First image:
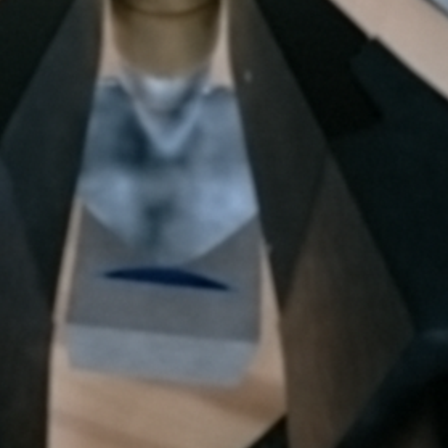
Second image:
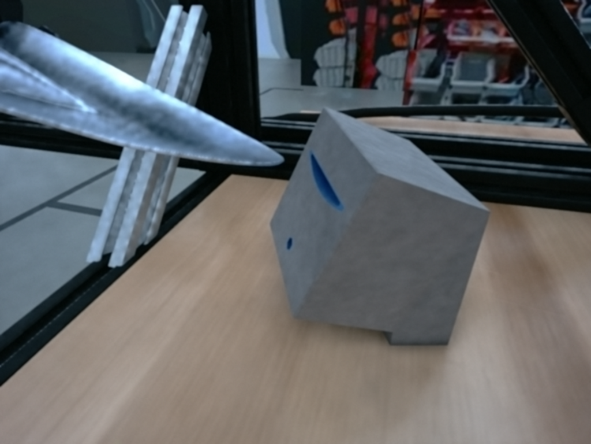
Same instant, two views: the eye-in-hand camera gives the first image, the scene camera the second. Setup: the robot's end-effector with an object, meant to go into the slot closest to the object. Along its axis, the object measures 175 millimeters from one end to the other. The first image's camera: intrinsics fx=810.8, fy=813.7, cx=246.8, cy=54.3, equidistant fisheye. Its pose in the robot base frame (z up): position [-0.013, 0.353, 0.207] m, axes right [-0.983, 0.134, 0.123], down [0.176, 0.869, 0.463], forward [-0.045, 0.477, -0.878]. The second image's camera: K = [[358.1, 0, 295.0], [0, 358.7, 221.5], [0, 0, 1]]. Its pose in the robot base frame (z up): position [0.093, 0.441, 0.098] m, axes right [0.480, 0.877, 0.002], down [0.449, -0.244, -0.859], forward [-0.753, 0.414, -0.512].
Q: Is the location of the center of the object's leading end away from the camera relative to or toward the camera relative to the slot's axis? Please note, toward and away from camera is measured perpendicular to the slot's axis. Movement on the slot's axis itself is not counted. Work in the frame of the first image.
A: Toward
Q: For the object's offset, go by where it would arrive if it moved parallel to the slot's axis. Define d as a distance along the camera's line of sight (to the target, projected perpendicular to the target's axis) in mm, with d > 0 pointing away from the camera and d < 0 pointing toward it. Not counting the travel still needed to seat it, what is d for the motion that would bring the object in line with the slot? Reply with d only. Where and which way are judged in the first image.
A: 3
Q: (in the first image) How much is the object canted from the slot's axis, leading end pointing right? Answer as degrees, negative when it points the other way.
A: 5
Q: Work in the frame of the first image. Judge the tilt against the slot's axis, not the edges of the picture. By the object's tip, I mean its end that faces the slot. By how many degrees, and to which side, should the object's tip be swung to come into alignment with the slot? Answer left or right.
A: 5 degrees, left
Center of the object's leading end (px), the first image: (169, 264)
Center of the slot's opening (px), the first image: (167, 276)
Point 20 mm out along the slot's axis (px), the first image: (173, 242)
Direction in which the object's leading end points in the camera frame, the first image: [-0.08, 0.64, 0.76]
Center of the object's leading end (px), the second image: (283, 159)
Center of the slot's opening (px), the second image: (321, 181)
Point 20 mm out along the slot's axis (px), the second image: (260, 162)
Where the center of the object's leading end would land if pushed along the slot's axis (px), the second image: (326, 173)
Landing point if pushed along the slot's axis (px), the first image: (164, 287)
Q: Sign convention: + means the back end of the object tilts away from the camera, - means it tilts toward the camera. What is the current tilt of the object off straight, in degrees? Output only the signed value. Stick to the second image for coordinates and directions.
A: -5
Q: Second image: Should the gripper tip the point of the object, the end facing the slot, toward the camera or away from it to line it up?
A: Toward the camera
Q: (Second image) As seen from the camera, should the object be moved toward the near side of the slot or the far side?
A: far
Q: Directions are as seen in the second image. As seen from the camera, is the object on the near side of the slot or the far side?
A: near
